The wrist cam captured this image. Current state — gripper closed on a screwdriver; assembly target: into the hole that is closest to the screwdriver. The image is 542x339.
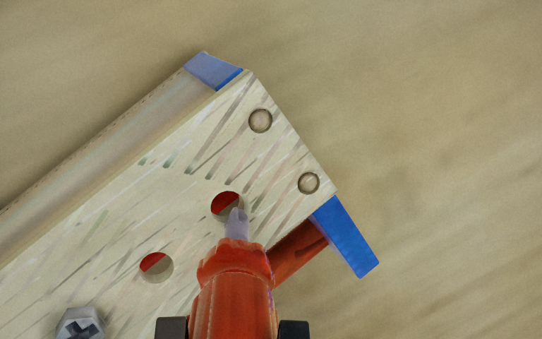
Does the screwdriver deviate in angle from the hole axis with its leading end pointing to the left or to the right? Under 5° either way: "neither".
right
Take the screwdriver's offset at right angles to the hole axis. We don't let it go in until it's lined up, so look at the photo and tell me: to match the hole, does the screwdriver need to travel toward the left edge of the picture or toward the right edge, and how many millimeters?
Toward the left edge, 2 mm
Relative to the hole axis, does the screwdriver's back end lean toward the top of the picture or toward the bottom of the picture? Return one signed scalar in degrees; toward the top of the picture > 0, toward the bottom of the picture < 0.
-1
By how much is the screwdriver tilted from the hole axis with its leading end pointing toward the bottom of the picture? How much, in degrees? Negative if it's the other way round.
-1
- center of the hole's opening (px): (227, 207)
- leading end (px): (236, 212)
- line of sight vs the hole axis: 23°
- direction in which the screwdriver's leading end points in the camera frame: [-0.05, -0.28, 0.96]
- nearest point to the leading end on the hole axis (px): (231, 213)
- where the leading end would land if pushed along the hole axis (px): (232, 205)
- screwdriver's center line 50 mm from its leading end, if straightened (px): (270, 259)
